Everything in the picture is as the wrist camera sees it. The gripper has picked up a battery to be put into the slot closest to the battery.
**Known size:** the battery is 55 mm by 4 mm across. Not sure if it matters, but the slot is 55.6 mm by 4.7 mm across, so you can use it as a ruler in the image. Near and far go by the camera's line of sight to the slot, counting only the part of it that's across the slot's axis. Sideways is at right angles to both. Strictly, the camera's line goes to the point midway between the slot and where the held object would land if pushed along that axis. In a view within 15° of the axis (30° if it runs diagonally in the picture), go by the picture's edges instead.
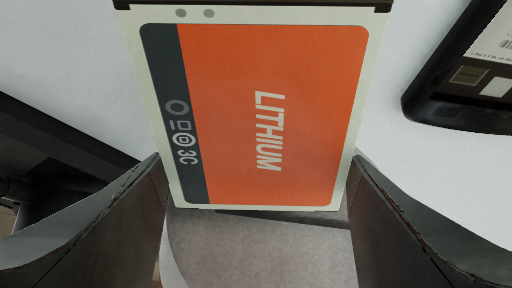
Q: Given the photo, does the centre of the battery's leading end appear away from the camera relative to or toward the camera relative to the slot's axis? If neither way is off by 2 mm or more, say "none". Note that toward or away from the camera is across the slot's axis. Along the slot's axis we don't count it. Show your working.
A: Leading end at (256, 204), slot at (292, 216)
Gap along the axis ≈ 7.3 mm
Pushed straight in, it lands at (252, 213)
Its miss has a component of 17.8 px toward the camera
Scale that way ≈ 2.5 px/mm
Offset = 17.8 / 2.5 = 7.1 mm
Answer: Toward
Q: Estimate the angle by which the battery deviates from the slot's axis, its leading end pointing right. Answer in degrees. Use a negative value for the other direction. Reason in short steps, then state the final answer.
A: Leading end at (256, 204)
50 mm back along its center line: (254, 112)
If it were straight, that would be at (298, 119)
The difference has a component of 41.3 px left
At about 3.89 px/mm, that's 41.3 / 3.89 = 10.6 mm
Its back end leans asin(10.6 / 50) = 12° that way, so its leading end points right
Answer: 12
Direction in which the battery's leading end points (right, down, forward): [0.01, 0.57, 0.82]
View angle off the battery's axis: 28°
